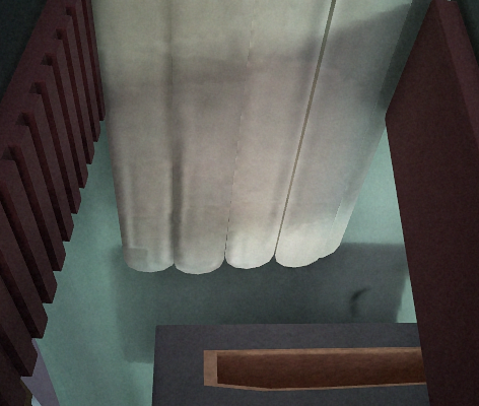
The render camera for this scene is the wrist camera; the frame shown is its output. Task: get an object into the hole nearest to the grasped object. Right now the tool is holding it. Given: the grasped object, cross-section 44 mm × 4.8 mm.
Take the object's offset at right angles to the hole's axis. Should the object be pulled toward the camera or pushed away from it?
pulled
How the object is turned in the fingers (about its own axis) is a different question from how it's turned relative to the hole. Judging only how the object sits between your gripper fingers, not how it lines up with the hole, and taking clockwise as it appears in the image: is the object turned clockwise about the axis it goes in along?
No
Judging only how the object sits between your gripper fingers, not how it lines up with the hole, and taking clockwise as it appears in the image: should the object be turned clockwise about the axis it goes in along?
Yes
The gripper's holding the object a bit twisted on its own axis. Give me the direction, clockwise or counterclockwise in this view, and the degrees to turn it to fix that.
Clockwise, 8°
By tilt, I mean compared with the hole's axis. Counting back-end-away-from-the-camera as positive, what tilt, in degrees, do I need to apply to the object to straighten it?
3 degrees
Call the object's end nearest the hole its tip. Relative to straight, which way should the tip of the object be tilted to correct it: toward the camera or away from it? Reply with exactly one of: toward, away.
toward
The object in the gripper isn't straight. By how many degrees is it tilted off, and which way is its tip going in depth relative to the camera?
3°, tip away from the camera
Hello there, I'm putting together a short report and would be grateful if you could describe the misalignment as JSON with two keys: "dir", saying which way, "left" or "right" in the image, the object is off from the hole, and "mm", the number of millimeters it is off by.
{"dir": "left", "mm": 26.3}
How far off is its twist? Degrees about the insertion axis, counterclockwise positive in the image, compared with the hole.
+3
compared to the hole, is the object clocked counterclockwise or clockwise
counterclockwise
